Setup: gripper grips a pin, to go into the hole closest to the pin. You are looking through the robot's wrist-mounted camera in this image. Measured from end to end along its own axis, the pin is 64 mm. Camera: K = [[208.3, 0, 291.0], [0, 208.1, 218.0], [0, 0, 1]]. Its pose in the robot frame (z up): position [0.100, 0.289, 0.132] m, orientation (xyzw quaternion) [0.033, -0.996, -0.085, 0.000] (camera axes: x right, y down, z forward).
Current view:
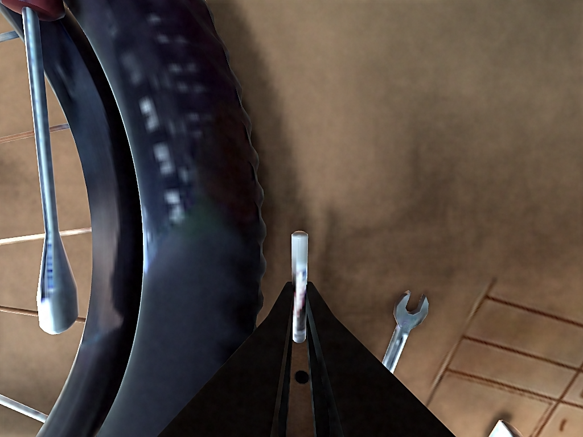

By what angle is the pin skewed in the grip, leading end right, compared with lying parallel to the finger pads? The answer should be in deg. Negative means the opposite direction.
0

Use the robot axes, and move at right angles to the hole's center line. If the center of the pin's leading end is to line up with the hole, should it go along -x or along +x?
-x

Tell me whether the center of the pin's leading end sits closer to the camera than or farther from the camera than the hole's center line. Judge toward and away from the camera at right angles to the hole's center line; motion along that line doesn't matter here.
Farther

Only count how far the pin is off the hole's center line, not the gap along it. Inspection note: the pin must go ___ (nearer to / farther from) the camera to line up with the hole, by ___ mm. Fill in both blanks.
Nearer to, 1.6 mm

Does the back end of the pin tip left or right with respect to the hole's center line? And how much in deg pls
3° left

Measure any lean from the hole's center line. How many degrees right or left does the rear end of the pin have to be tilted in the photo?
3° right.

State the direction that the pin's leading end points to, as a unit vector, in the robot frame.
[-0.07, 0.98, -0.20]

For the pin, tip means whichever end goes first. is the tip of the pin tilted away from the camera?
yes

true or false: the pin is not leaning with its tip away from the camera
false

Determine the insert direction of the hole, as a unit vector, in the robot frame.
[0.00, 1.00, 0.00]

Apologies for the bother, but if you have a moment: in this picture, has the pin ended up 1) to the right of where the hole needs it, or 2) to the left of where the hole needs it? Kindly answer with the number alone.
2

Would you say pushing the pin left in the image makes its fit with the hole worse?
Yes
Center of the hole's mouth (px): (301, 377)
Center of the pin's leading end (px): (299, 338)
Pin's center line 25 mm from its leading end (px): (299, 302)
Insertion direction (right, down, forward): [-0.07, 0.98, 0.17]
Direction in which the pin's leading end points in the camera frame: [0.01, 0.93, 0.36]
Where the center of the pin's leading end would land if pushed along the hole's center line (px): (296, 373)
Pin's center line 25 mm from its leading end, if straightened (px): (302, 296)
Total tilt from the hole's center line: 12°
